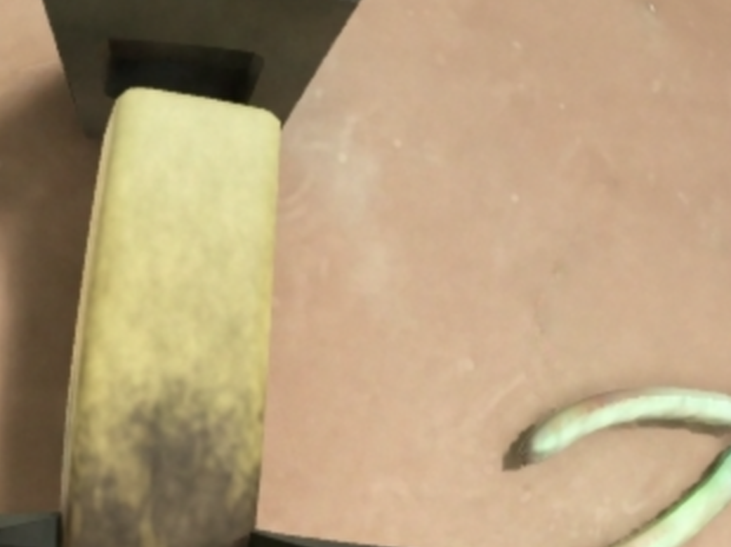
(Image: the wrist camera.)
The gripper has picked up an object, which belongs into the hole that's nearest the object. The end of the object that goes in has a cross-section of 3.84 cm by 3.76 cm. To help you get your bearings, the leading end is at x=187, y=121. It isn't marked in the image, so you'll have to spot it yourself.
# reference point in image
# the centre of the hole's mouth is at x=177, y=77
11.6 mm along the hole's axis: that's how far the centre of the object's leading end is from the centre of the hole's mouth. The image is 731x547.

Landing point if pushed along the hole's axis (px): x=191, y=78
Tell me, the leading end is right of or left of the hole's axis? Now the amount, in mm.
Right, 3.4 mm
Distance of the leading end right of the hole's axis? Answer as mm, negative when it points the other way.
3.4
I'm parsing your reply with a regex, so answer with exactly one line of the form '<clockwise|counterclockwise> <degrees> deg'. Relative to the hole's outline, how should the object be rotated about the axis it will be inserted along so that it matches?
counterclockwise 9 deg
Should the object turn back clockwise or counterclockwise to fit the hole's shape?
counterclockwise
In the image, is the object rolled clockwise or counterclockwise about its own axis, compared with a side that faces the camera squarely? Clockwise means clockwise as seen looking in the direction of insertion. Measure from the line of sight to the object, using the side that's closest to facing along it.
Clockwise
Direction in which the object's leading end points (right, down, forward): [0.09, -1.00, 0.00]
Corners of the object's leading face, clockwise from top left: x=123, y=81, x=283, y=109, x=237, y=154, x=106, y=134
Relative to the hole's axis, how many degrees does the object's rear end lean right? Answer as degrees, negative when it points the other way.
-1
